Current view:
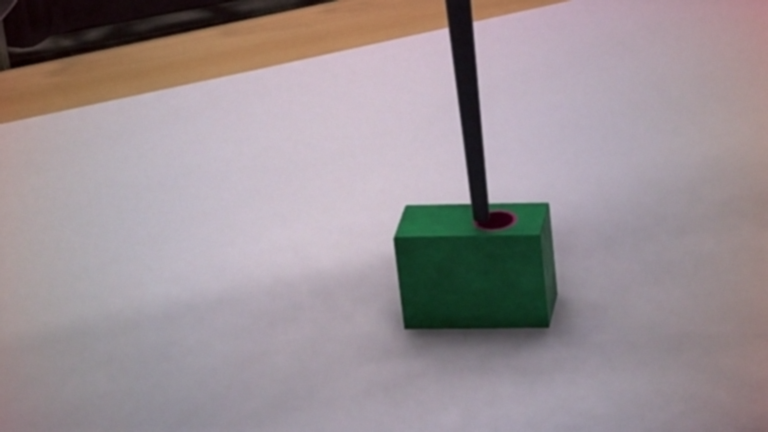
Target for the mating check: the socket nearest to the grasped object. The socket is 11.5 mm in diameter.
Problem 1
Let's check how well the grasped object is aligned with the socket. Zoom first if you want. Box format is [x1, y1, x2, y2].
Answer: [430, 150, 540, 260]
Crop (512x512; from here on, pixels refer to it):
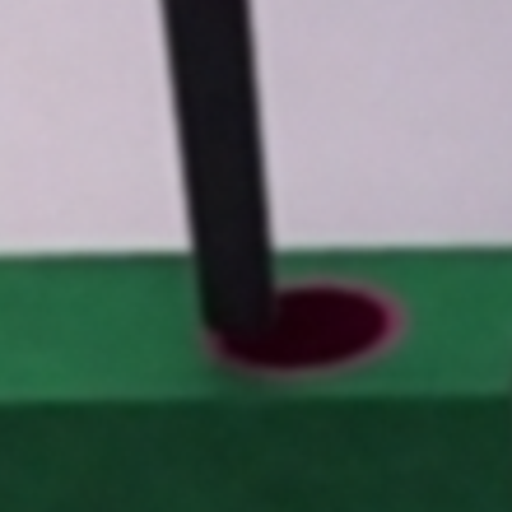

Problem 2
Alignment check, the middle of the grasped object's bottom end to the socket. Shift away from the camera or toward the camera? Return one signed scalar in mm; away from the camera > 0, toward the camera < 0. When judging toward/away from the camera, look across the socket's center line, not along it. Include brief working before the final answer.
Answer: Bottom at x=240, y=327, socket at x=303, y=327
Gap along the axis ≈ 1.7 mm
Pushed straight in, it lands at x=242, y=350
Its miss has a component of 16.3 px toward the camera
Scale that way ≈ 6.73 px/mm
Offset = 16.3 / 6.73 = 2.4 mm
Answer: 2.4

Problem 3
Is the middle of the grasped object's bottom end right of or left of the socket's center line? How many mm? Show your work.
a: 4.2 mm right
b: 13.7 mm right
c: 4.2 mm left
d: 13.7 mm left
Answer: Bottom at x=240, y=327, socket at x=303, y=327
Gap along the axis ≈ 1.7 mm
Pushed straight in, it lands at x=242, y=350
Its miss has a component of 62.7 px left
Scale that way ≈ 14.82 px/mm
Offset = 62.7 / 14.82 = 4.2 mm
Answer: c
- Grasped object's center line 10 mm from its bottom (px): x=226, y=196
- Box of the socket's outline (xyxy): [218, 288, 388, 367]
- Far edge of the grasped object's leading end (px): x=238, y=309
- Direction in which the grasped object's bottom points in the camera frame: [0.11, 0.88, 0.46]
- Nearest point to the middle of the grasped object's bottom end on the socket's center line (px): x=301, y=305
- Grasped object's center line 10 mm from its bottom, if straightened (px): x=226, y=195
